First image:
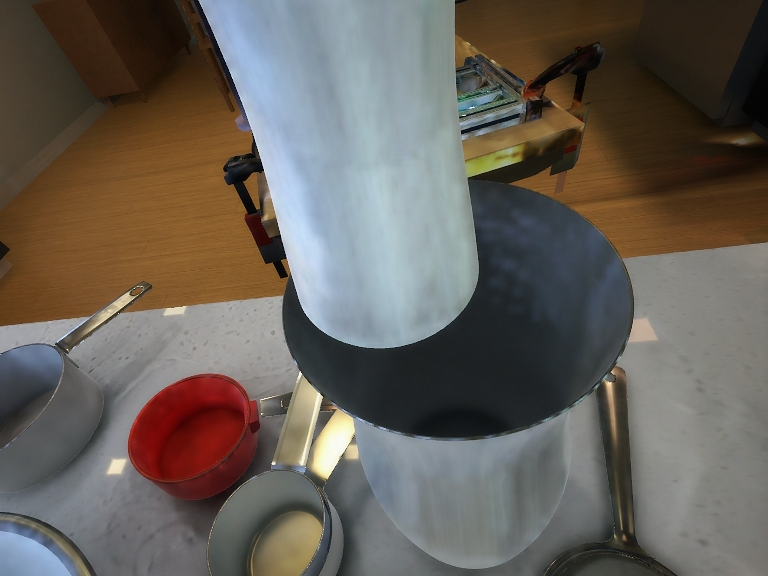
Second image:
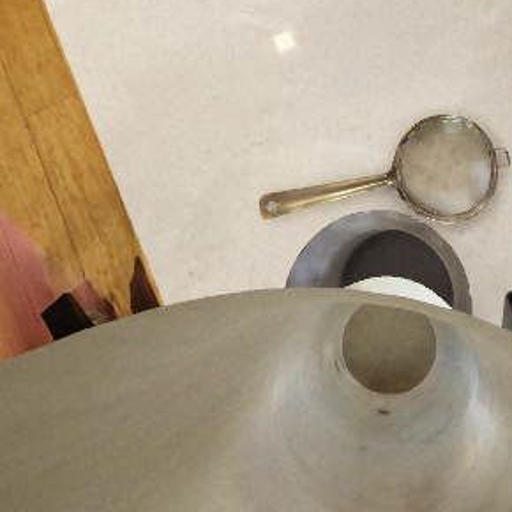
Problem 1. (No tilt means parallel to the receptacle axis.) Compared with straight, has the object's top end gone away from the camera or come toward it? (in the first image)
Toward
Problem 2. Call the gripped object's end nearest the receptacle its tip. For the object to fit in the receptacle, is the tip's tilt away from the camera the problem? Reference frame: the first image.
Yes
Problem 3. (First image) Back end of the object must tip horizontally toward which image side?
Left
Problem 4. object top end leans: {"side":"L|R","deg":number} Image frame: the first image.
{"side":"R","deg":2}
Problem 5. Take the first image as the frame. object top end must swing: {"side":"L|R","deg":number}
{"side":"L","deg":2}
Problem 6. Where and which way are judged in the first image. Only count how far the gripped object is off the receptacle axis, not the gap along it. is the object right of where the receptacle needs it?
no
